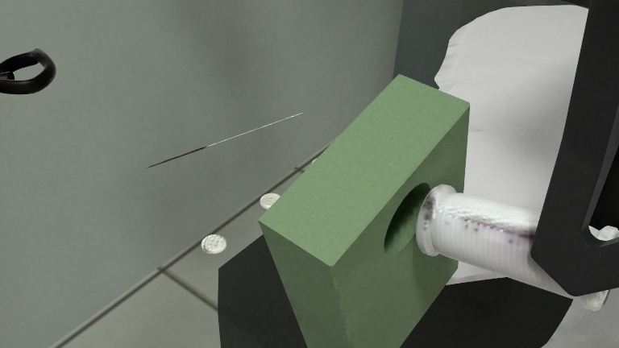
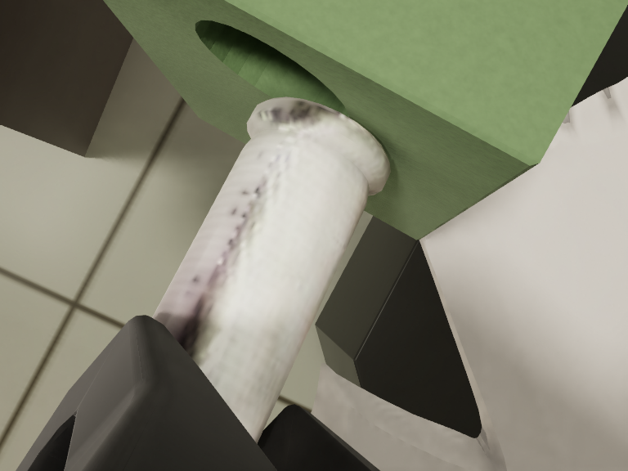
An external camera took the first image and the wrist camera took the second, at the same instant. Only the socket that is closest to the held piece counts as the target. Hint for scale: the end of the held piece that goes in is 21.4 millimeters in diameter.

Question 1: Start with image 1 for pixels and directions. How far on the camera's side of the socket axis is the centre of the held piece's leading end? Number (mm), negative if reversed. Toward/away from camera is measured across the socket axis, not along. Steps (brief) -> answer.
Image 1: leading end at (432,218), socket at (407,219)
Image 2: leading end at (323,140), socket at (272,76)
Let g be the gap along the axis, d the offset away from image 1's camera, and s the offset downward in image 1
s ≈ -3.7 mm
In image 1 it looks 6.2 mm out along the axis: 0.94 g + 0.33 d = 6.2
In image 2 it looks 10.8 mm across the axis (right is positive): 0.7 d - 0.71 s = 10.8
Solving: g = 2.5 mm, d = 11.7 mm
=> -11.7
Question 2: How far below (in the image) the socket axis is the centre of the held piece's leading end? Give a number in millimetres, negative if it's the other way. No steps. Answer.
-3.7
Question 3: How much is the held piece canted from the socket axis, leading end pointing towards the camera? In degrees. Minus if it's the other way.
-8
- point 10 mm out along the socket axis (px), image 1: (438,236)
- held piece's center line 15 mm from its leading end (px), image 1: (480,231)
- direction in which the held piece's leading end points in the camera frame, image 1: [-0.77, -0.21, 0.60]
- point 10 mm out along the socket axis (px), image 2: (234,140)
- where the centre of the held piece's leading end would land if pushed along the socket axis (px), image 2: (332,125)
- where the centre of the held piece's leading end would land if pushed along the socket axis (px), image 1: (425,214)
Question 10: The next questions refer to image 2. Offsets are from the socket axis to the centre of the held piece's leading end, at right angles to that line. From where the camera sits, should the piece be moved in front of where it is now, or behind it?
in front
